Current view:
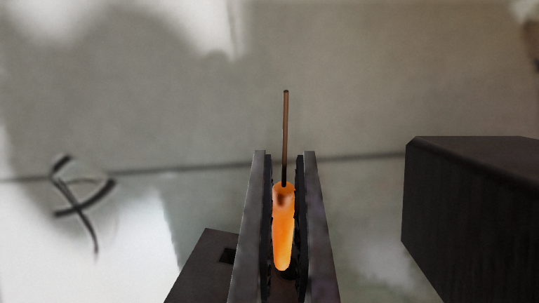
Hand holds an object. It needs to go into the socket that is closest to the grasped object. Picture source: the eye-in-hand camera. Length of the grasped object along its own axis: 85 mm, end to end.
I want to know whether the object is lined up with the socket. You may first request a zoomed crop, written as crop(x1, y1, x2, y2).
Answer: crop(230, 200, 330, 300)
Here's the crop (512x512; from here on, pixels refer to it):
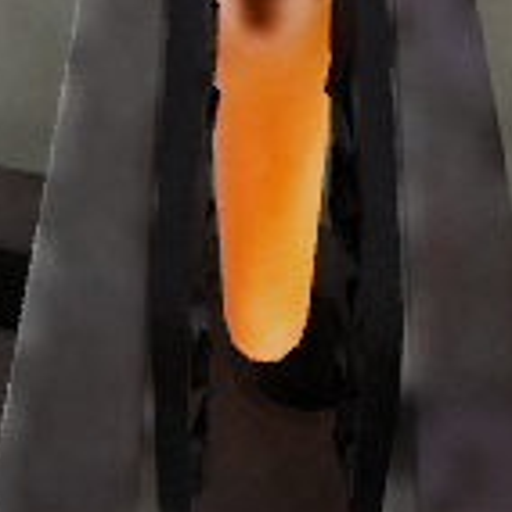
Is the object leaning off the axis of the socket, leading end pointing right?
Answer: No
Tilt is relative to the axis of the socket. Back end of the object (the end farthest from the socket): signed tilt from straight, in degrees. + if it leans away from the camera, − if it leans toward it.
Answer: 2°
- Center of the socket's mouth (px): [312, 351]
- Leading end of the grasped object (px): [265, 337]
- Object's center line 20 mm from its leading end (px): [269, 178]
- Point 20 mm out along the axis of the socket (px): [302, 201]
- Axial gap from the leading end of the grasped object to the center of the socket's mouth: 2.5 mm
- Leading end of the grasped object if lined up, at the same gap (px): [311, 334]
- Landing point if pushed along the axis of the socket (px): [266, 355]
